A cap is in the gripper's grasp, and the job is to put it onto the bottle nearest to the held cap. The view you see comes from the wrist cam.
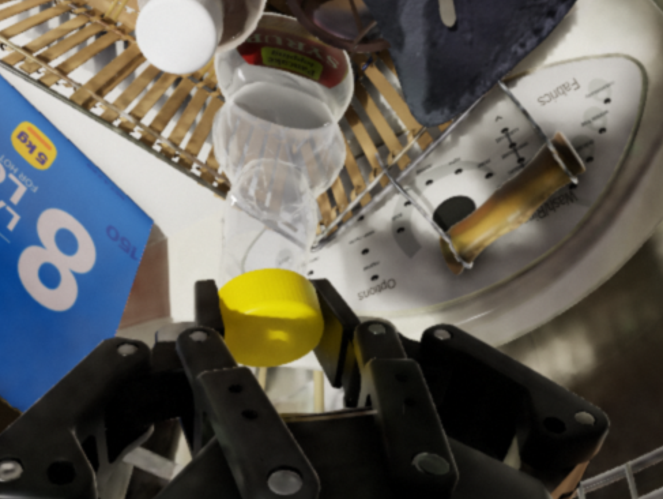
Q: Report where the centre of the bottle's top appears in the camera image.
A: [258, 284]

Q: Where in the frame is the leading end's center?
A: [264, 303]

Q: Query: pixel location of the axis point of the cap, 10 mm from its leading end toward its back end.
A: [269, 327]

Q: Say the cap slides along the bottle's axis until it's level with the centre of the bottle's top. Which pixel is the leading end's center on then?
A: [266, 283]

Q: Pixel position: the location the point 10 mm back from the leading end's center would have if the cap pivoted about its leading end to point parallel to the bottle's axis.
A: [262, 326]

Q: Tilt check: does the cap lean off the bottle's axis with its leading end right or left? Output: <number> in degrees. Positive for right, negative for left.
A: -13

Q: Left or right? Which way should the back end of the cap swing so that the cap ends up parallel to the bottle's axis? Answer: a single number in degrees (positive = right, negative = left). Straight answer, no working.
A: -13

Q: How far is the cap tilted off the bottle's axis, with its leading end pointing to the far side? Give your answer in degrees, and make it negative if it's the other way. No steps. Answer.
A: -2
